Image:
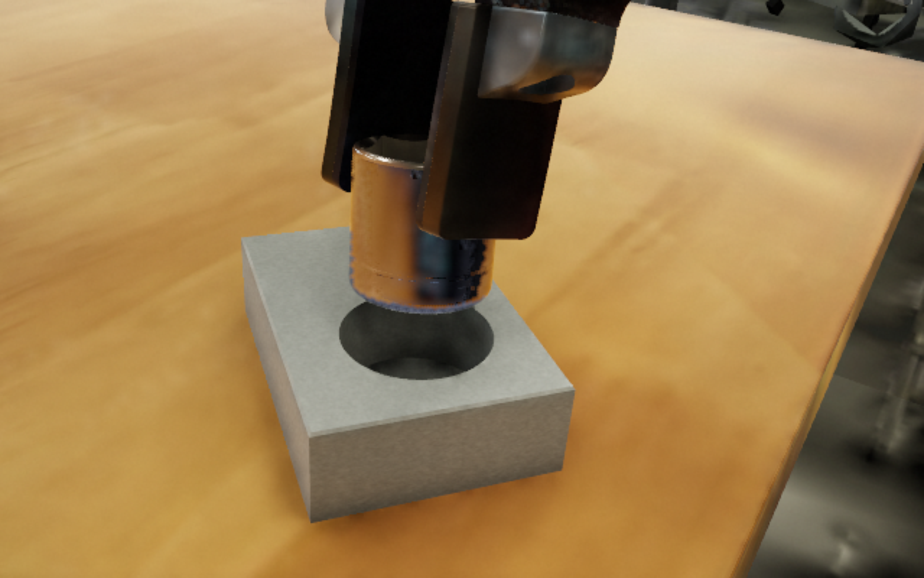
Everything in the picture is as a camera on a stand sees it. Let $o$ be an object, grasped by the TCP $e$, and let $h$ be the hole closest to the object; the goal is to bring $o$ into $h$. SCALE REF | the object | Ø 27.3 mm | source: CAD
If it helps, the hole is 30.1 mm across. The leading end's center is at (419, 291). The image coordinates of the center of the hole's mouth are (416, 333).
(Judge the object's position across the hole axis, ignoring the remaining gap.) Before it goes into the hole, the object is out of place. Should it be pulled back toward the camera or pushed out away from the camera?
Pulled back
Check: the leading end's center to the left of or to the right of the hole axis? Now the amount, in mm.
0 mm
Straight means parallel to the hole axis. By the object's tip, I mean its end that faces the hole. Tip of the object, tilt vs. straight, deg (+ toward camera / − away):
10.7°
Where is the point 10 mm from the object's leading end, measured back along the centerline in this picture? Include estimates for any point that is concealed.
(422, 241)
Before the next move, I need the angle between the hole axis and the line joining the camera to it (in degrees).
56.0 degrees
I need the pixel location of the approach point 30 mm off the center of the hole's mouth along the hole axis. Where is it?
(424, 192)
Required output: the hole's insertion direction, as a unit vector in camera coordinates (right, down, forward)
[-0.07, 0.85, 0.52]
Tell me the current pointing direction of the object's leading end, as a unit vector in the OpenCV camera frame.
[-0.07, 0.94, 0.35]
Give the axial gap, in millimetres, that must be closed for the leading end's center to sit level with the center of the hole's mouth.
8 mm
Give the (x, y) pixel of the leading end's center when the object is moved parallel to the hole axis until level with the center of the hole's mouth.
(417, 327)
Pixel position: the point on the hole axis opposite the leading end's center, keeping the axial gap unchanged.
(419, 296)
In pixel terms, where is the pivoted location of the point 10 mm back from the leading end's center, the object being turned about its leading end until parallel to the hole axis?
(422, 245)
